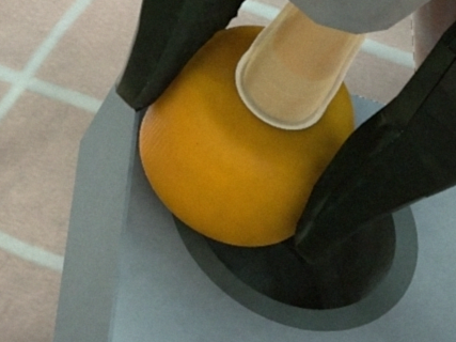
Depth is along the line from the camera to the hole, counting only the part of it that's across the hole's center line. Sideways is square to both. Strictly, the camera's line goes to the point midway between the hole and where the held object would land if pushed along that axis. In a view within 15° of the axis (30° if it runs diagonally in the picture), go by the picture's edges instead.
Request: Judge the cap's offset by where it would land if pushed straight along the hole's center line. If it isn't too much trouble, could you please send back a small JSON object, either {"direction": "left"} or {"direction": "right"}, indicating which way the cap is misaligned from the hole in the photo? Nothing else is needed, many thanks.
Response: {"direction": "left"}
